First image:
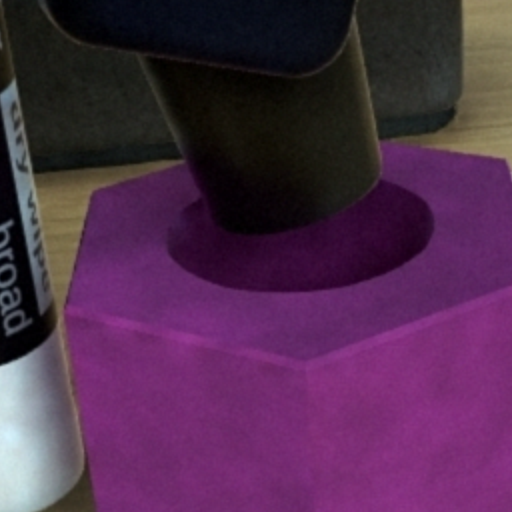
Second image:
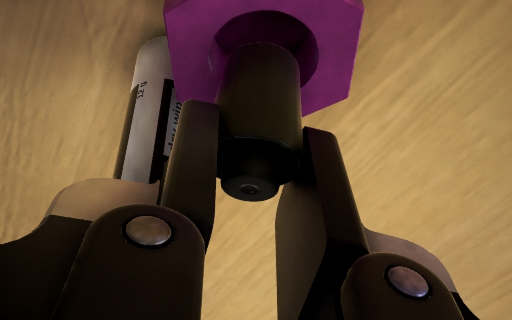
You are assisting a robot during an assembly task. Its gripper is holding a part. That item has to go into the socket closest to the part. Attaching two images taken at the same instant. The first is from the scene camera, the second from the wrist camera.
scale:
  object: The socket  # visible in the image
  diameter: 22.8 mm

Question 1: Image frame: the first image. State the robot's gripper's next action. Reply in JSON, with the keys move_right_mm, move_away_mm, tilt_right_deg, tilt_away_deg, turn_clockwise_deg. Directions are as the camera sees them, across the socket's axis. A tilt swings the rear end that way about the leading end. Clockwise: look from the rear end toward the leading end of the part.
{"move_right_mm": 0.1, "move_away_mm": -0.4, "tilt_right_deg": 13, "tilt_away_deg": 0, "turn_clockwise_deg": 0}
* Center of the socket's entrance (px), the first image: [298, 227]
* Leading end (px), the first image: [295, 191]
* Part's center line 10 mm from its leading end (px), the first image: [261, 82]
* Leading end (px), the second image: [262, 68]
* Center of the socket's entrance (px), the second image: [263, 59]
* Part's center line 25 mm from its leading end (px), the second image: [250, 176]
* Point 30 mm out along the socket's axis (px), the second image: [270, 169]
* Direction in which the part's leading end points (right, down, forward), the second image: [0.09, -0.85, 0.52]
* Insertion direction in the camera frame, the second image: [-0.03, -0.74, 0.67]
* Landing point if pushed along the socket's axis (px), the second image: [261, 58]
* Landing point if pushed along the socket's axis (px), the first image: [297, 225]
